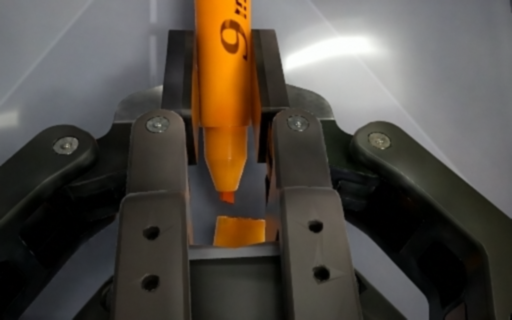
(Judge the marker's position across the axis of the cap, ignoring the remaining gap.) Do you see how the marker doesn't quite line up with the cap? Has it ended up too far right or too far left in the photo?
It's ended up too far left.
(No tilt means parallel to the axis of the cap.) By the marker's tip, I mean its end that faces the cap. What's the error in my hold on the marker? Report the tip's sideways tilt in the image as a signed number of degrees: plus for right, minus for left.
6°
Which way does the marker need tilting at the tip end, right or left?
Left
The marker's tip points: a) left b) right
b
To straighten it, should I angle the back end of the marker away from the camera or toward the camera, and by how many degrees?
Away from the camera, 13 degrees
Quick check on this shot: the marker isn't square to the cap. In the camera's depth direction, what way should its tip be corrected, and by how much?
Toward the camera, 13°
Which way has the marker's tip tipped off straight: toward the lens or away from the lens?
Away from the lens, by 13°.
